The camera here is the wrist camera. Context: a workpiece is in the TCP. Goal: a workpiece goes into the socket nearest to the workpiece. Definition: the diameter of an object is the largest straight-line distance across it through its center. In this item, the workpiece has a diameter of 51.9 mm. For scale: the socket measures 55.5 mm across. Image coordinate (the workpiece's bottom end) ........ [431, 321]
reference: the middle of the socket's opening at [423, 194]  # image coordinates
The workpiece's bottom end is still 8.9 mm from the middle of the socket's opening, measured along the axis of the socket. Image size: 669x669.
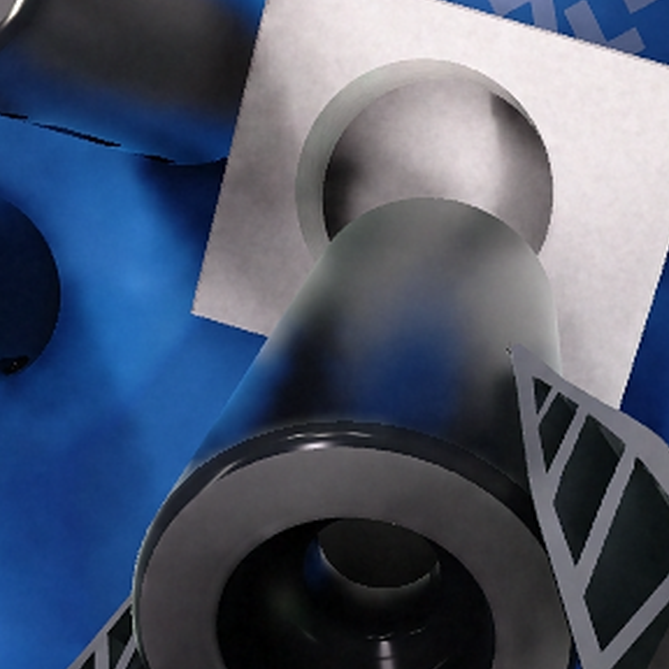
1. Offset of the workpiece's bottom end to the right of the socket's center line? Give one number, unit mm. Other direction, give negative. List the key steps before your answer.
Leading end at [431, 321], socket at [423, 194]
Gap along the axis ≈ 8.9 mm
Pushed straight in, it lands at [438, 320]
Its miss has a component of 13.6 px to the right
Scale that way ≈ 4.61 px/mm
Offset = 13.6 / 4.61 = 3.0 mm
Answer: 3.0

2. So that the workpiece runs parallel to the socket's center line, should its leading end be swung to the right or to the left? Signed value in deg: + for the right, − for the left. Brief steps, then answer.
Leading end at [431, 321]
50 mm back along its center line: [408, 419]
If it were straight, that would be at [381, 329]
The difference has a component of 22.7 px to the right
At about 6.03 px/mm, that's 22.7 / 6.03 = 3.8 mm
Its tail end leans asin(3.8 / 50) = 4° that way, so its leading end points to the left
Answer: 4

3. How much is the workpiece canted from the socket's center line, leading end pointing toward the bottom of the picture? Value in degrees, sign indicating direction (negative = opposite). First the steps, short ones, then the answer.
Leading end at [431, 321]
50 mm back along its center line: [408, 419]
If it were straight, that would be at [381, 329]
The difference has a component of 90.3 px toward the bottom of the picture
At about 6.1 px/mm, that's 90.3 / 6.1 = 14.8 mm
Its tail end leans asin(14.8 / 50) = 17° that way, so its leading end points toward the top of the picture
Answer: -17

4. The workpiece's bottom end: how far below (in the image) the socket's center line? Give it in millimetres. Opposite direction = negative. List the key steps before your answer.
Leading end at [431, 321], socket at [423, 194]
Gap along the axis ≈ 8.9 mm
Pushed straight in, it lands at [438, 320]
Its miss has a component of 125.9 px toward the bottom of the picture
Scale that way ≈ 4.73 px/mm
Offset = 125.9 / 4.73 = 26.6 mm
Answer: 26.6

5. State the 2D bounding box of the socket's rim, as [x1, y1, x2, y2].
[295, 58, 553, 325]

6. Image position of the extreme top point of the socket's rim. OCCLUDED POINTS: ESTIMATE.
[421, 58]

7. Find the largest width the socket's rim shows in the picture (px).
267 px

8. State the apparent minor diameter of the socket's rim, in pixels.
256 px

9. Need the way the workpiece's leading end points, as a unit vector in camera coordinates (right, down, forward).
[0.00, -0.43, 0.90]

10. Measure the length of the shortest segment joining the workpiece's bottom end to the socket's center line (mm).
26.8 mm
